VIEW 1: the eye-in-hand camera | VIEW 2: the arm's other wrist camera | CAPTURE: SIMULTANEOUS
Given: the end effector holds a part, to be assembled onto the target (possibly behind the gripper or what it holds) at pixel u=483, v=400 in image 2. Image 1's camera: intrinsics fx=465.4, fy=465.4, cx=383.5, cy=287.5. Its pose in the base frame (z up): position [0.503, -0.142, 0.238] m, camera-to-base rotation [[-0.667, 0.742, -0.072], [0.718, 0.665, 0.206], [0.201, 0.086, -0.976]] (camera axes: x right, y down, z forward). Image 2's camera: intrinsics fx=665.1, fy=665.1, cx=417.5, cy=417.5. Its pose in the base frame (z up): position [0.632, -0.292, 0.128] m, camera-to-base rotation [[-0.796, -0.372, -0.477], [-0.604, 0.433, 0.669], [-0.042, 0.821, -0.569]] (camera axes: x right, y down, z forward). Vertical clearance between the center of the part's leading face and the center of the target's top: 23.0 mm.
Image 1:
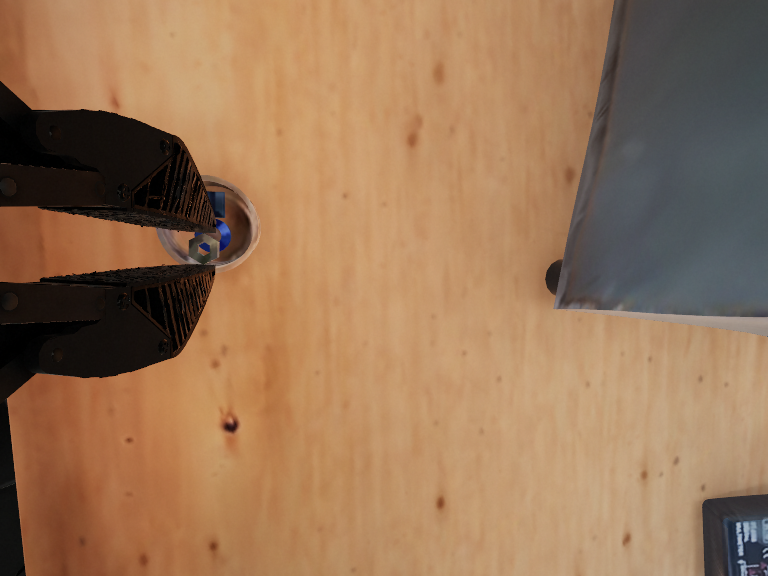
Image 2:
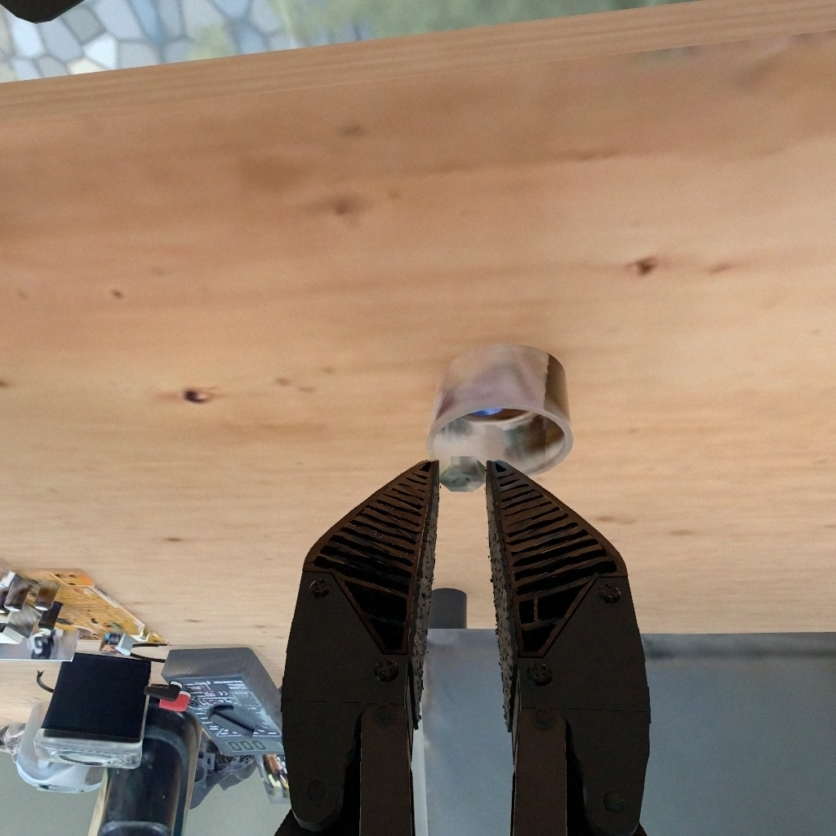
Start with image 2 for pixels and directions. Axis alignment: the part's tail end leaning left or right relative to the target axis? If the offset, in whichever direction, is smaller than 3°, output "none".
none

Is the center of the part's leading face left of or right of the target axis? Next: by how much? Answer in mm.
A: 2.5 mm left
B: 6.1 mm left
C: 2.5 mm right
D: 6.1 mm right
B

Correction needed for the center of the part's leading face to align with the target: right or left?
right
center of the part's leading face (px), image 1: (205, 248)
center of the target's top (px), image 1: (212, 235)
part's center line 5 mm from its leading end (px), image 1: (203, 248)
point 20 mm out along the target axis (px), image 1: (204, 234)
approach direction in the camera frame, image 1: [-0.20, -0.09, 0.98]
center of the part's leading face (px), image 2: (462, 466)
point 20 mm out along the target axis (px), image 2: (483, 456)
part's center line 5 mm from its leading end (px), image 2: (462, 482)
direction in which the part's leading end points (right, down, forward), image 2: [0.04, -0.81, 0.58]
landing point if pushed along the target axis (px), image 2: (462, 401)
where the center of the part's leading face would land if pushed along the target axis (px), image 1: (213, 248)
